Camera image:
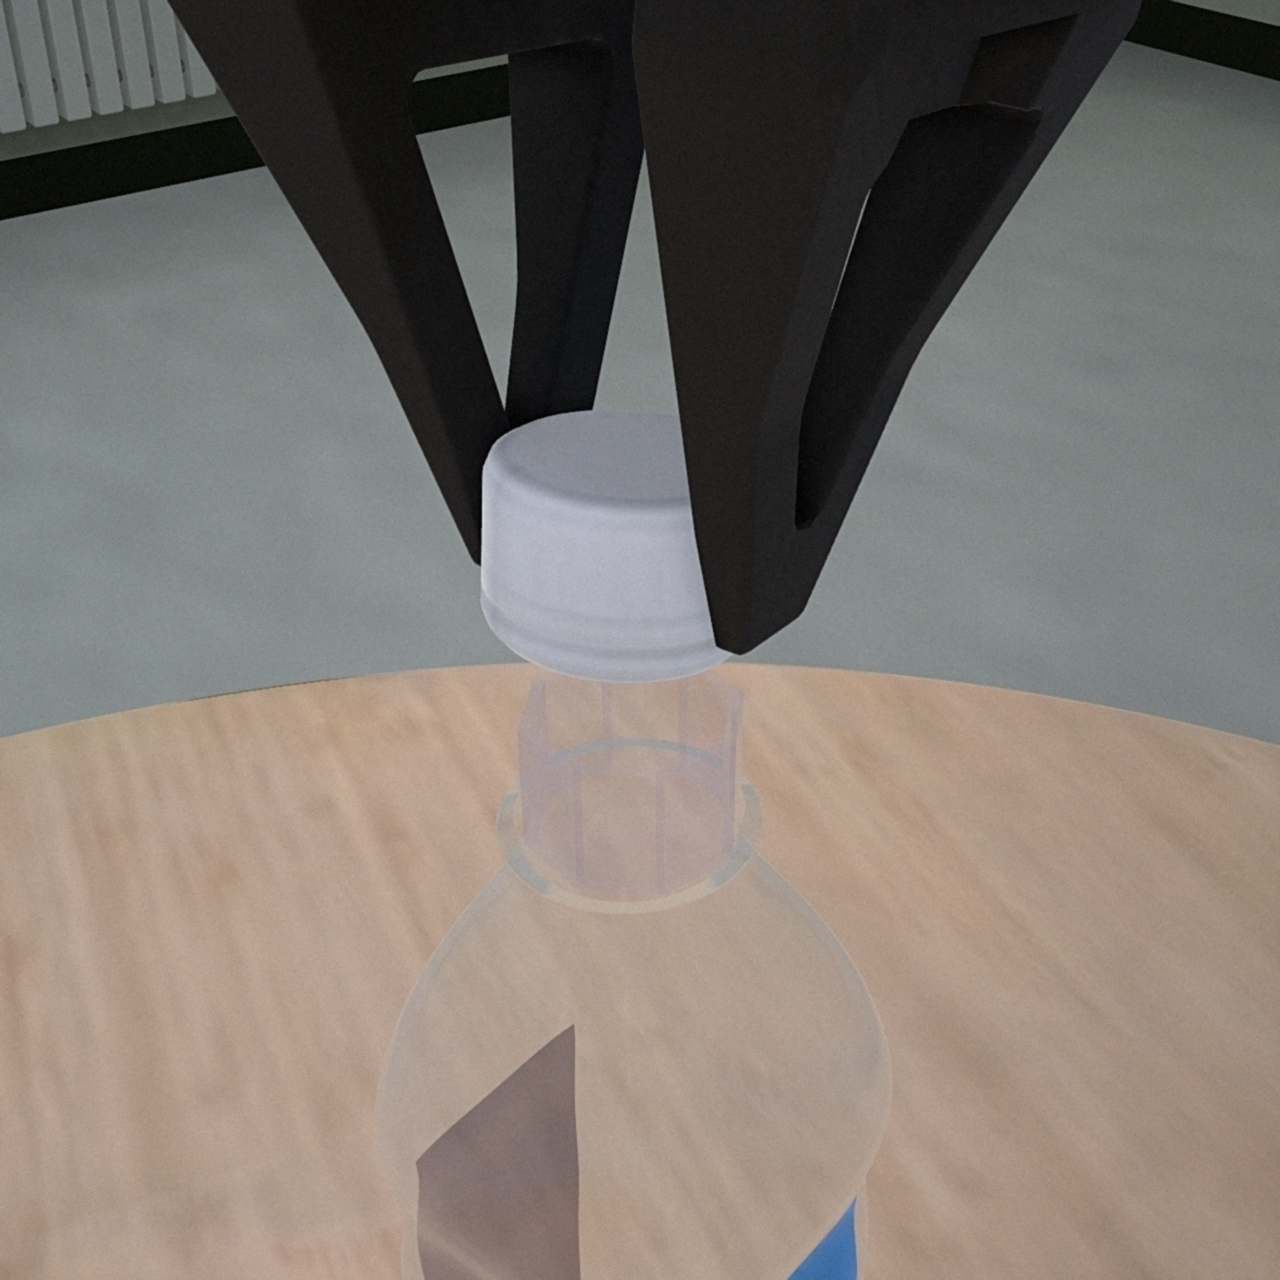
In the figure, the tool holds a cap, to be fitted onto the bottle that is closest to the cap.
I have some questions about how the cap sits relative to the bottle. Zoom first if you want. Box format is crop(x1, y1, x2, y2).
crop(380, 450, 830, 900)
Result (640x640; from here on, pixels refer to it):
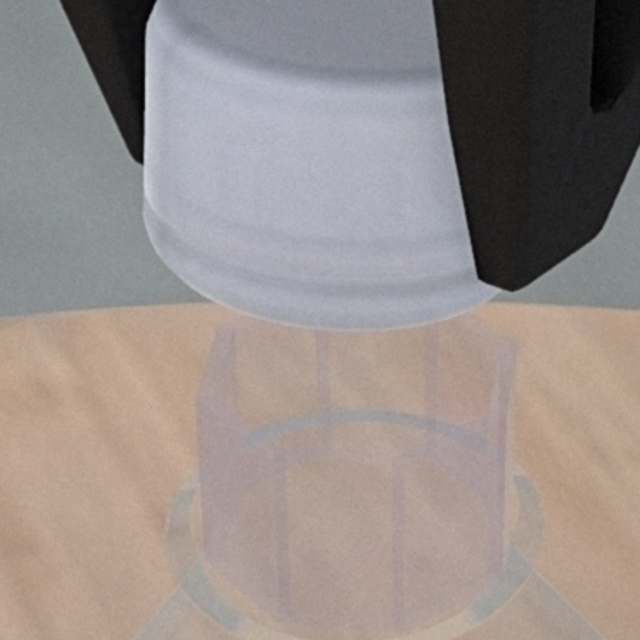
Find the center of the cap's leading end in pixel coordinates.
(338, 249)
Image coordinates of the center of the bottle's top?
(357, 371)
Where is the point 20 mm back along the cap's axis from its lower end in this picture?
(352, 24)
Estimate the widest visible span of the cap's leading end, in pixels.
378 px
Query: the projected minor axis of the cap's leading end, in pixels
168 px
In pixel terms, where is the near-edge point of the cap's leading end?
(341, 339)
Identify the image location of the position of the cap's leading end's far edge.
(336, 170)
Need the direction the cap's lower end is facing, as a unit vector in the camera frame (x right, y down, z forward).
[-0.06, 0.89, 0.45]
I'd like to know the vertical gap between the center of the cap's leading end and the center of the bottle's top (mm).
7.6 mm
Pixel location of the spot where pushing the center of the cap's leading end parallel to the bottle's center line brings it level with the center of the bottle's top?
(340, 325)
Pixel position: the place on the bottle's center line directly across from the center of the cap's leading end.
(356, 293)
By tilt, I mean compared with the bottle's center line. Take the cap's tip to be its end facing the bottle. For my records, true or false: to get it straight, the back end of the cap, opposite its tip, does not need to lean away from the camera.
True
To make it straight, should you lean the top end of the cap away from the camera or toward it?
toward
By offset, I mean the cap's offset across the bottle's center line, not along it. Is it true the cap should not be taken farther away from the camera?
Yes
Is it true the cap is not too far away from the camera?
No
